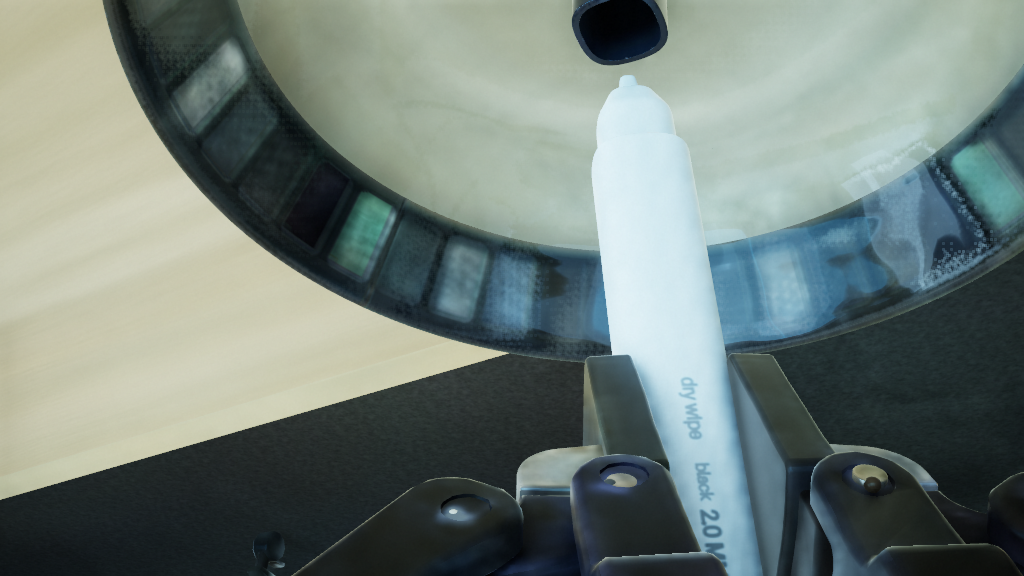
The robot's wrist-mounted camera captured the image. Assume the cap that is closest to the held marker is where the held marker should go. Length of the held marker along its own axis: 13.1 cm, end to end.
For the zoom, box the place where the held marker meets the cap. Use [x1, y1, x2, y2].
[530, 0, 790, 260]
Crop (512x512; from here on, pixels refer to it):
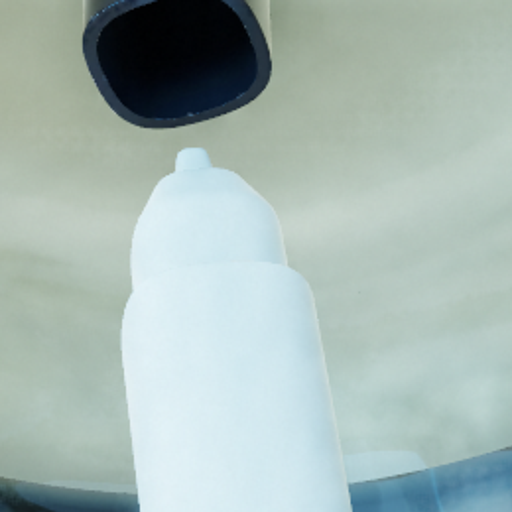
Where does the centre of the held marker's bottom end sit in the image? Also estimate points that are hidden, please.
[191, 155]
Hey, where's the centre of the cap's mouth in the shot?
[177, 58]
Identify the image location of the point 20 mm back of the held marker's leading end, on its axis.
[211, 293]
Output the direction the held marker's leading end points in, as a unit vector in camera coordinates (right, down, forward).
[-0.03, -0.78, 0.62]
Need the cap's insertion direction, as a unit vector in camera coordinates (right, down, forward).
[0.05, -0.81, 0.59]
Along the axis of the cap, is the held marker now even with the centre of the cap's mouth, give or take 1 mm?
No
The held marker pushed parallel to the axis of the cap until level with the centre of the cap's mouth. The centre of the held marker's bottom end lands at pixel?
[190, 119]
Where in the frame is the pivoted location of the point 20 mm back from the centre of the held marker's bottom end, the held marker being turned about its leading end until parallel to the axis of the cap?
[194, 300]
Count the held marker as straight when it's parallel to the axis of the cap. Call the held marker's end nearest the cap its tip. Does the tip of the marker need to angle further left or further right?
Further right
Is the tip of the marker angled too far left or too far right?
Too far left
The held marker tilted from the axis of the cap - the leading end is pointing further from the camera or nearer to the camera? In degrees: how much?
Further, 2°
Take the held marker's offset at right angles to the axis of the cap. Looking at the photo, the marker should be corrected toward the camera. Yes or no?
Yes
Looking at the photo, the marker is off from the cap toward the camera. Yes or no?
No
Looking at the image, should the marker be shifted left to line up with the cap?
Yes
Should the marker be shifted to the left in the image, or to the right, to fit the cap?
It should be shifted to the left.
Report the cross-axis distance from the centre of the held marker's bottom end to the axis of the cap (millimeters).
8 mm
